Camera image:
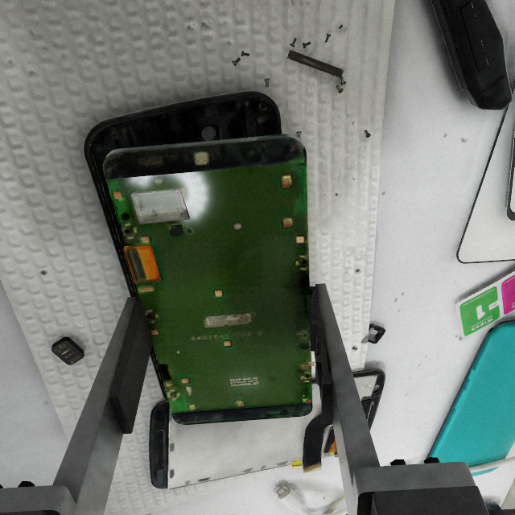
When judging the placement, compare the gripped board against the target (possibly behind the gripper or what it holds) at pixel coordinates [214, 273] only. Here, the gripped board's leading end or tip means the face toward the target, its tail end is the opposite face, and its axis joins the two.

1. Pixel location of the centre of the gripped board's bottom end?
(227, 304)
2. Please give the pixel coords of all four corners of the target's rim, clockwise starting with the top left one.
(79, 128), (275, 88), (302, 367), (170, 409)
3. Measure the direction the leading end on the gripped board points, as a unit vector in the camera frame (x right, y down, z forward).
[-0.03, -0.57, 0.82]
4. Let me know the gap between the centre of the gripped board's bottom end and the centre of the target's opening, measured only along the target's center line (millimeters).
18.7 mm
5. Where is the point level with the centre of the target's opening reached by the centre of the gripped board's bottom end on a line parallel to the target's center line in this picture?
(216, 279)
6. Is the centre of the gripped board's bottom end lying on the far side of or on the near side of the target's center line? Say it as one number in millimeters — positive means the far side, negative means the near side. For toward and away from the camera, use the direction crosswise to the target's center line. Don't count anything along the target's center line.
2.8
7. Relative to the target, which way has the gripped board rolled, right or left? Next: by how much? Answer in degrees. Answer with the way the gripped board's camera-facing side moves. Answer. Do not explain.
Right, 2 deg
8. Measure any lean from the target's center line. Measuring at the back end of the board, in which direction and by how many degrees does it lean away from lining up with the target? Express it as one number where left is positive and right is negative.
+16°
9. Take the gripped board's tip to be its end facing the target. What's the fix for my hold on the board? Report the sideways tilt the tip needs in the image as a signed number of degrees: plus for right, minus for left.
-16°
